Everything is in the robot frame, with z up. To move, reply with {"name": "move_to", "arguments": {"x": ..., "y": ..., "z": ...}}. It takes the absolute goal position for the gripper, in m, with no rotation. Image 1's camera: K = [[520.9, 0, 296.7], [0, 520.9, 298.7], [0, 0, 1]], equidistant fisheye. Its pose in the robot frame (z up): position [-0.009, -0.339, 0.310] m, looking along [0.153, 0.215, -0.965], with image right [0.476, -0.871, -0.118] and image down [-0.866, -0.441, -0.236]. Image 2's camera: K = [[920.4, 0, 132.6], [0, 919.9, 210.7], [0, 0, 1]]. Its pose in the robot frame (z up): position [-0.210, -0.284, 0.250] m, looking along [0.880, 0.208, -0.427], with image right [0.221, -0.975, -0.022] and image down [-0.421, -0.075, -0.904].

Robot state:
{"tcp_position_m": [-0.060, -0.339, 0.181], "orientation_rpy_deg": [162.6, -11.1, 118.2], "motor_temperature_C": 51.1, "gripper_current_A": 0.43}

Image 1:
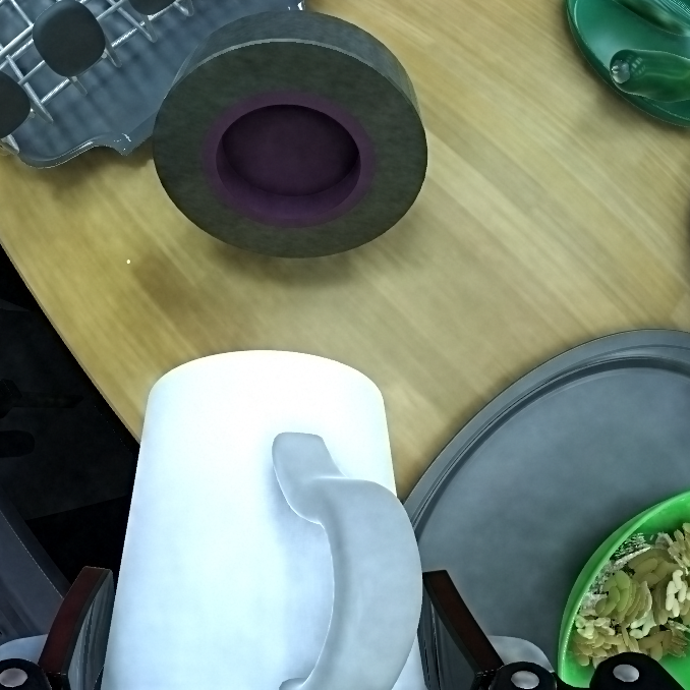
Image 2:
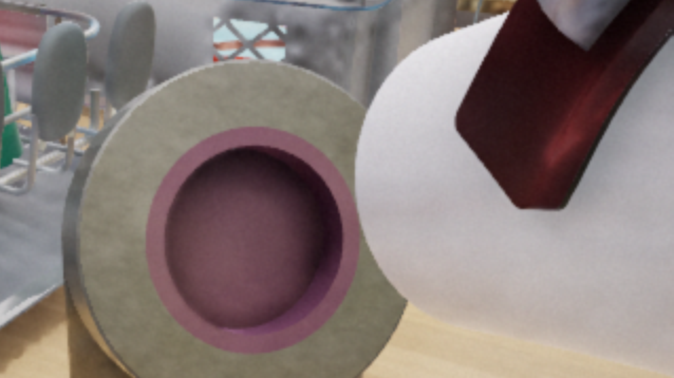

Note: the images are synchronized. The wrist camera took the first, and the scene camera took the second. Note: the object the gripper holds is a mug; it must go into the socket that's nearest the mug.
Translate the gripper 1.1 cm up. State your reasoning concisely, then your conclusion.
Now at [-0.060, -0.339, 0.181]
Move by [0.000, 0.000, 0.011]
x: -0.060 + 0.000 = -0.060
y: -0.339 + 0.000 = -0.339
z: 0.181 + 0.011 = 0.192
Answer: {"name": "move_to", "arguments": {"x": -0.060, "y": -0.339, "z": 0.192}}
